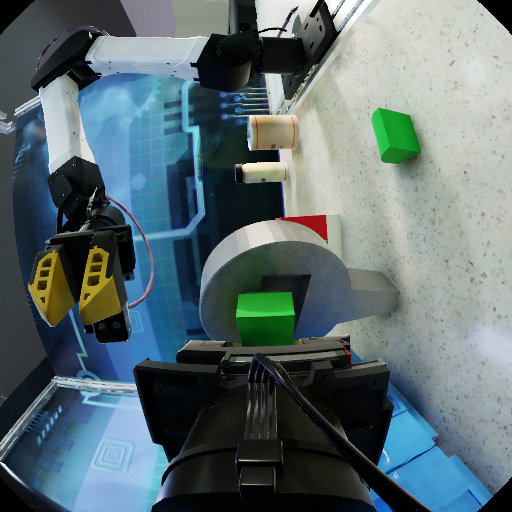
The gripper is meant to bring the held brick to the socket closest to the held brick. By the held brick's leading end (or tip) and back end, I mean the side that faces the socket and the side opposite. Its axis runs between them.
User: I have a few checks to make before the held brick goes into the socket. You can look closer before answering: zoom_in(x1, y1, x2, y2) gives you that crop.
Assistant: zoom_in(170, 250, 340, 420)
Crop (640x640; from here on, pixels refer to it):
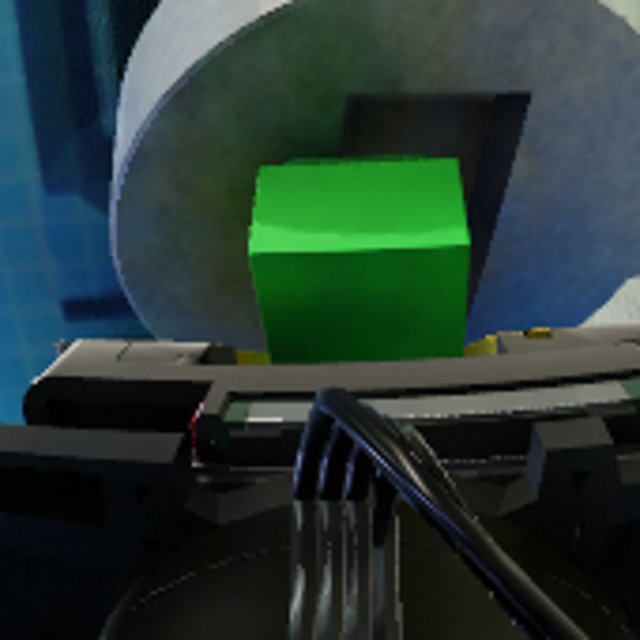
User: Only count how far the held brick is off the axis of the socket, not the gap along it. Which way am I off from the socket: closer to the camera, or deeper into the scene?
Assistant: Deeper into the scene.
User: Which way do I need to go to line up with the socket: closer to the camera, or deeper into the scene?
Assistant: Closer to the camera.
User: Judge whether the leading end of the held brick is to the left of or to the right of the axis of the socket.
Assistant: left
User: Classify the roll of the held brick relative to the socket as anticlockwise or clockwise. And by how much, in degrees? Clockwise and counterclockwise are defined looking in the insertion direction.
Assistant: 10 deg anticlockwise
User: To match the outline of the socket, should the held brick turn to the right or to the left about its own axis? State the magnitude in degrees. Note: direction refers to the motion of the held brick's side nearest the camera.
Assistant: 10 deg right
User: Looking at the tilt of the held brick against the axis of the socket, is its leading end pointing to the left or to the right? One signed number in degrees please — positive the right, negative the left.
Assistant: 10
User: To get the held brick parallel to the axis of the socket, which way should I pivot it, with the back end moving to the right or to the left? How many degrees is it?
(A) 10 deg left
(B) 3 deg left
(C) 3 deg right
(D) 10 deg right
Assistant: D
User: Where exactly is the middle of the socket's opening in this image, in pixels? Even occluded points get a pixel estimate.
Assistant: (412, 236)
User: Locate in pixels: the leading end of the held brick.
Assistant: (366, 273)
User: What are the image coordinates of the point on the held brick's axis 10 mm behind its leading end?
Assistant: (366, 314)
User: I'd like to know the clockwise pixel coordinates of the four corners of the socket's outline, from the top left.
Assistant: (346, 93), (532, 91), (461, 340), (311, 350)
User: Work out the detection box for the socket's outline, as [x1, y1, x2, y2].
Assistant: [311, 91, 532, 350]
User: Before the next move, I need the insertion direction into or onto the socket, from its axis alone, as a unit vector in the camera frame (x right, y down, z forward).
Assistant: [-0.14, -0.50, 0.86]
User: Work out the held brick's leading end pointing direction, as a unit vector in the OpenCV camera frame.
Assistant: [0.02, -0.53, 0.85]
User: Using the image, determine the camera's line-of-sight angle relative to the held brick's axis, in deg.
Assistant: 48
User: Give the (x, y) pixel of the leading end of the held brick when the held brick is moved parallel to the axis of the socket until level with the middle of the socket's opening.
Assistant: (363, 262)
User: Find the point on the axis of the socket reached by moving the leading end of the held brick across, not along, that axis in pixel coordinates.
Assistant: (416, 246)
